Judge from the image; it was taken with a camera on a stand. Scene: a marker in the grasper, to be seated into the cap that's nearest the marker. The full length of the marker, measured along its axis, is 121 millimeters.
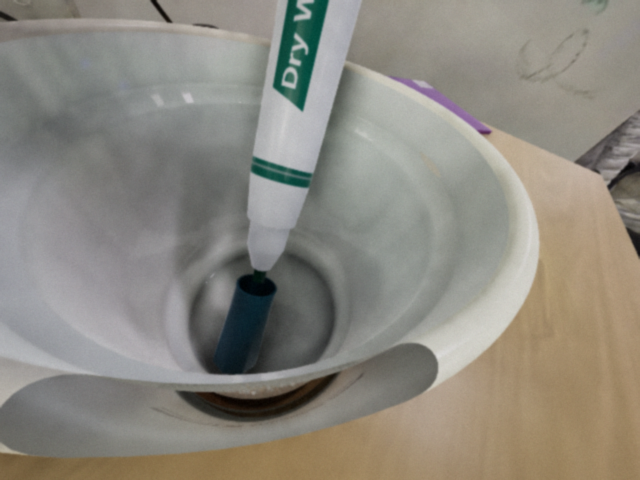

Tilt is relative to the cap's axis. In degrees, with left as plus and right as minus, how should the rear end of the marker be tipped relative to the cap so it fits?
-4°
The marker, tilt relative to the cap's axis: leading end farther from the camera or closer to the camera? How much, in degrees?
1 degree farther
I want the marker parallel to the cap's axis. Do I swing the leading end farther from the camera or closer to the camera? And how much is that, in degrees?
1 degree closer
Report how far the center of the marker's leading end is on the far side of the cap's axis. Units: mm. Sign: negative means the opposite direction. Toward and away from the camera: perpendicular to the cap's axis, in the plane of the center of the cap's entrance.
0.1
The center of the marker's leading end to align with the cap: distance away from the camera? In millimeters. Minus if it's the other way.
-0.1
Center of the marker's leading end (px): (258, 283)
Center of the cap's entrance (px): (257, 285)
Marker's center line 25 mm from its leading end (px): (273, 218)
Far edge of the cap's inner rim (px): (260, 275)
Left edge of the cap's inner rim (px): (238, 280)
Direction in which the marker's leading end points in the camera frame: [-0.28, 0.90, 0.33]
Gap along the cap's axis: 0.7 mm
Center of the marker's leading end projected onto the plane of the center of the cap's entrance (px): (258, 285)
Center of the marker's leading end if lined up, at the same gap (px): (257, 283)
